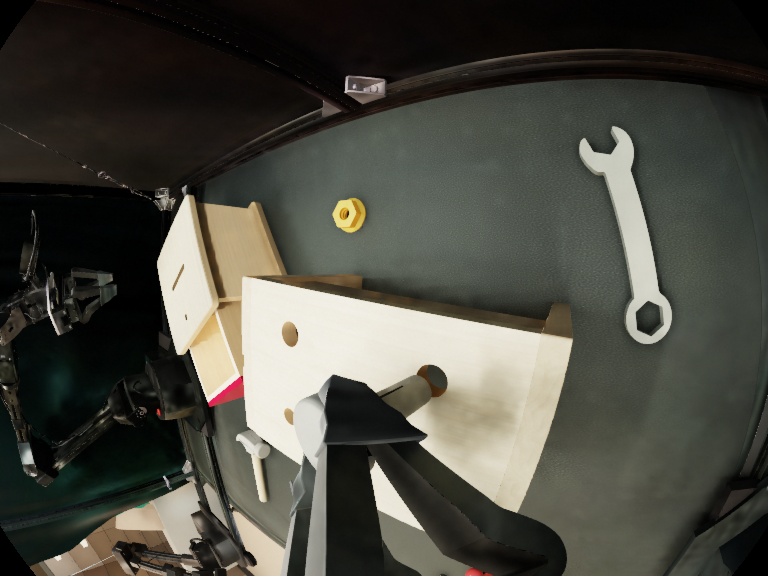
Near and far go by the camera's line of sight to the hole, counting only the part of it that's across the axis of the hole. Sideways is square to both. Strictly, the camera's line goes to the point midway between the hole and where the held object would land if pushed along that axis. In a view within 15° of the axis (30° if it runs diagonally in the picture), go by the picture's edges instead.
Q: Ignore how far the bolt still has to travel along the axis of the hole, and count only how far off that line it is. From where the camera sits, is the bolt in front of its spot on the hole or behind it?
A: behind
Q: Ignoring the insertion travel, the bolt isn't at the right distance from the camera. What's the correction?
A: Bring it closer to the camera.
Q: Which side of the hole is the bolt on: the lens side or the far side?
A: the far side
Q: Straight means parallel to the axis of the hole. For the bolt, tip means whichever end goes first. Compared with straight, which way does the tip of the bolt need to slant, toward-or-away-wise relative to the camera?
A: Away from the camera
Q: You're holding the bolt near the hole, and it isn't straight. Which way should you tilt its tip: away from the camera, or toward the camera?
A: away
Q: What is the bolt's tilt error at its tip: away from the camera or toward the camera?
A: The tip is off by 11° toward the camera.
